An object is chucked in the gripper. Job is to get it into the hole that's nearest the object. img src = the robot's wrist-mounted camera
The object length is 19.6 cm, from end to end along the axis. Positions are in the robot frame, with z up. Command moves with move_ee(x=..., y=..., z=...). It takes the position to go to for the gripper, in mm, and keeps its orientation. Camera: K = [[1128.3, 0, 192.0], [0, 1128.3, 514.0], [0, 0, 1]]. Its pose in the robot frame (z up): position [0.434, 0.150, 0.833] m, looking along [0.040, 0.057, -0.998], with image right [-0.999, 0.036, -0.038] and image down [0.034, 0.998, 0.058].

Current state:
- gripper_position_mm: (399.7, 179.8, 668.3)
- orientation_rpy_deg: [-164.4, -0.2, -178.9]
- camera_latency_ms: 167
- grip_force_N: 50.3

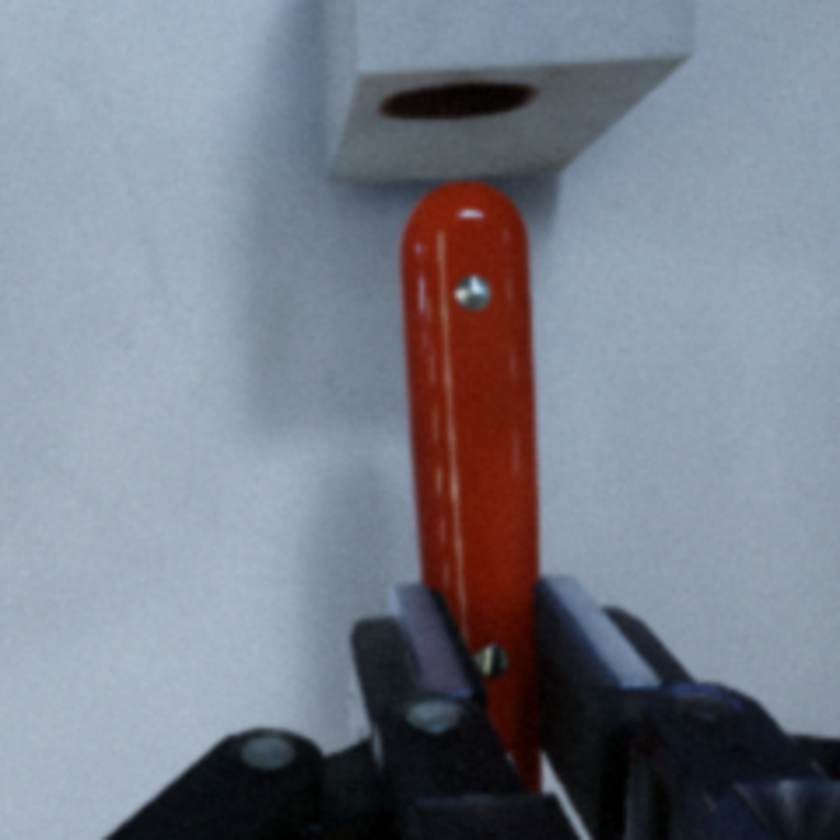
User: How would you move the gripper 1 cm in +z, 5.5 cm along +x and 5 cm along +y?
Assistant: move_ee(x=454.7, y=229.8, z=678.3)
